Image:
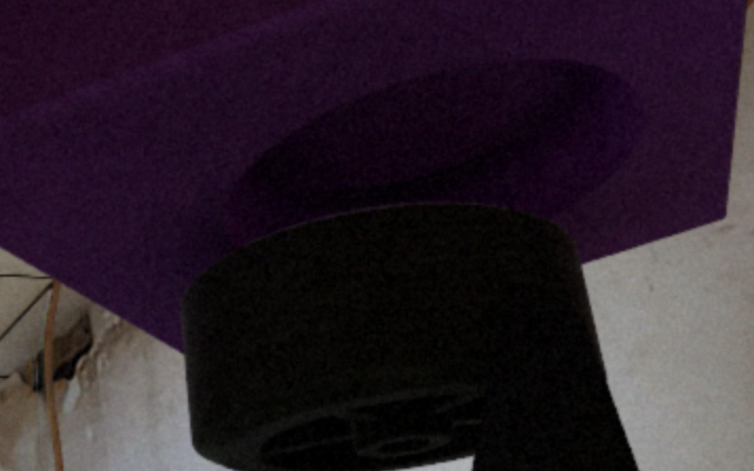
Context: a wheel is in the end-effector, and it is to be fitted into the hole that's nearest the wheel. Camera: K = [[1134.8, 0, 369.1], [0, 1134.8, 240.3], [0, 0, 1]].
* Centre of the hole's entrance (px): [436, 182]
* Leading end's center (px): [376, 266]
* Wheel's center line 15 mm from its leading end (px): [398, 406]
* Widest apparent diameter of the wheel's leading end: 364 px
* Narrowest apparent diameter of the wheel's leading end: 130 px
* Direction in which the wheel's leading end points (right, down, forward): [-0.14, -0.92, 0.37]
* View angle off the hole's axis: 66°
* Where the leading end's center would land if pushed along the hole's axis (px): [364, 220]
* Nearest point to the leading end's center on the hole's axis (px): [450, 229]
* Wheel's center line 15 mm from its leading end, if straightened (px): [413, 403]

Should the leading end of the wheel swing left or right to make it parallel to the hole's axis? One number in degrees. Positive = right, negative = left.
-6

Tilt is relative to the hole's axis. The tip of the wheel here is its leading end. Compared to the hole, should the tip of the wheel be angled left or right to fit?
Left.

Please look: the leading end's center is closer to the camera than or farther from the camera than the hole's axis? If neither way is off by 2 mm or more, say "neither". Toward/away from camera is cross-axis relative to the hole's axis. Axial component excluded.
Farther
